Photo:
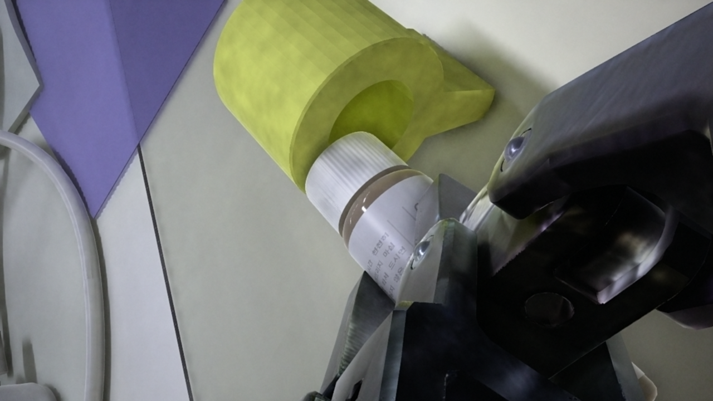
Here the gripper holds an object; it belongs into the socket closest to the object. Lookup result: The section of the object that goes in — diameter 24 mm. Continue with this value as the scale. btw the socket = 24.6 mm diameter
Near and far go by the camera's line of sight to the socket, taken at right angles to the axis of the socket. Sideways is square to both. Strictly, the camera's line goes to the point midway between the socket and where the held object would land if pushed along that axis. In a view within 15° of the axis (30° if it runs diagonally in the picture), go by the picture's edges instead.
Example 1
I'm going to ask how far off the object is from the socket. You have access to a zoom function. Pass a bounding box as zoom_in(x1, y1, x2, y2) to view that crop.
zoom_in(190, 20, 450, 280)
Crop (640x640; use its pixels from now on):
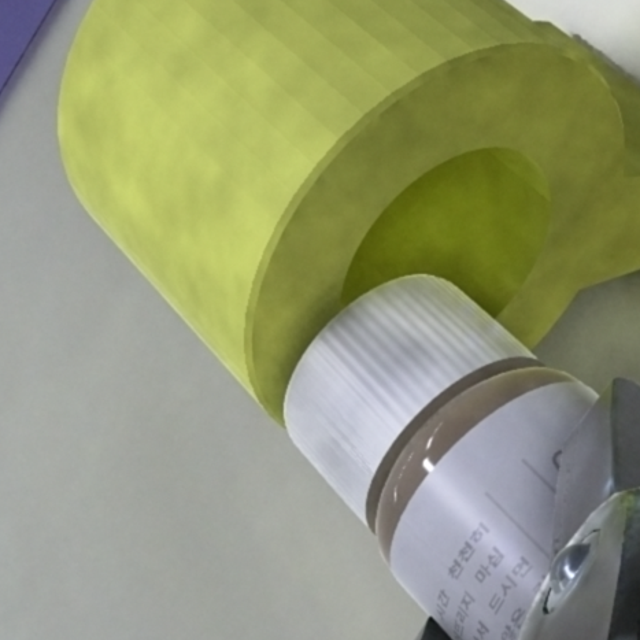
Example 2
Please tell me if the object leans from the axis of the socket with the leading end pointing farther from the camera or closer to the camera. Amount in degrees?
4° closer
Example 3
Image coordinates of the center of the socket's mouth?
(448, 262)
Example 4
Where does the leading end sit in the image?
(372, 362)
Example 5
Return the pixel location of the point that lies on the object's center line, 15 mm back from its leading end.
(474, 464)
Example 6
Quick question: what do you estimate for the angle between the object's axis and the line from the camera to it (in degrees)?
58
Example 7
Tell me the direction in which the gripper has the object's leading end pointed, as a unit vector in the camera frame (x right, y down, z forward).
[-0.61, -0.63, 0.48]
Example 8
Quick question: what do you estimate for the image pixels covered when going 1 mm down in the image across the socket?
10.8
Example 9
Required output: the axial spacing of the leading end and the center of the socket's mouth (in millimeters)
1.7
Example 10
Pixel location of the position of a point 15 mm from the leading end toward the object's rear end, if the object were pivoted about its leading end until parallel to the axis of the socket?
(469, 461)
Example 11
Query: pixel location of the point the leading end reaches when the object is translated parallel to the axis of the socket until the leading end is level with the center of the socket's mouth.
(361, 351)
